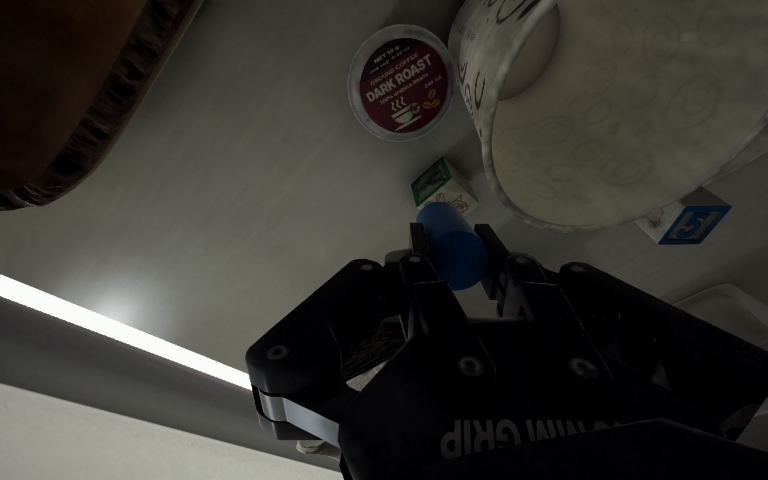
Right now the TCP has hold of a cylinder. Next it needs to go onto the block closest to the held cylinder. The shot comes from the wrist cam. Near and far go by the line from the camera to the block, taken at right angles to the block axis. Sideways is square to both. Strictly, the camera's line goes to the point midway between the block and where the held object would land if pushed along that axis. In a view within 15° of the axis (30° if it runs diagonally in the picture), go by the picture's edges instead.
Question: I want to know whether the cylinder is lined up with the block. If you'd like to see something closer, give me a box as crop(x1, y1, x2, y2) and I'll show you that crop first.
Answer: crop(370, 170, 570, 370)
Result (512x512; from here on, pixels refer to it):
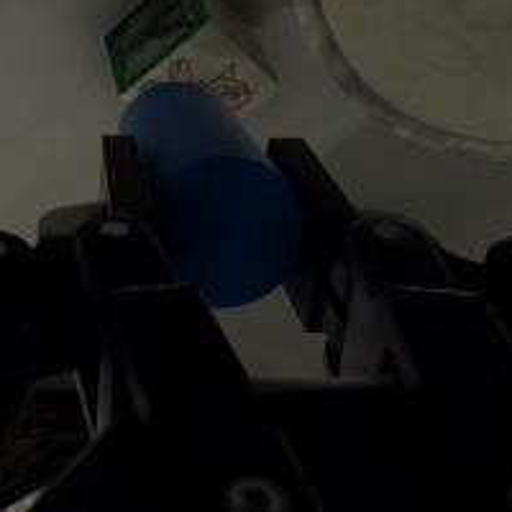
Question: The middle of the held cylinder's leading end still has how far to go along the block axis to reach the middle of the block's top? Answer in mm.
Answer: 15 mm
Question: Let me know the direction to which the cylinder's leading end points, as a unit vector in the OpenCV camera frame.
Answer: [0.02, -0.32, 0.95]
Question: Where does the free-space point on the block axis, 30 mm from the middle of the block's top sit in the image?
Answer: [231, 167]
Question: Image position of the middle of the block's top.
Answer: [202, 92]
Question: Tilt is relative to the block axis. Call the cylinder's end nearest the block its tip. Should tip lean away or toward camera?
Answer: toward
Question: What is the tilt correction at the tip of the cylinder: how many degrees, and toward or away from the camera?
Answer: 21° toward the camera
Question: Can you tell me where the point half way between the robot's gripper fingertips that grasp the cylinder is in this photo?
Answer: [196, 182]
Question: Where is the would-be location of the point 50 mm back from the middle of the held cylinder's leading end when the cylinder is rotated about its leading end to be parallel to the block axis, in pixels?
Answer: [225, 292]
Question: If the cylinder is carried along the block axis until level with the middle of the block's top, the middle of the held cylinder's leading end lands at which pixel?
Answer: [164, 104]
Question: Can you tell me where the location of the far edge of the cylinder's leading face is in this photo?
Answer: [196, 191]
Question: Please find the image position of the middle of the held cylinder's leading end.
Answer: [175, 139]
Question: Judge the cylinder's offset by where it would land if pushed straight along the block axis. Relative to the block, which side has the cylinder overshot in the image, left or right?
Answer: Left
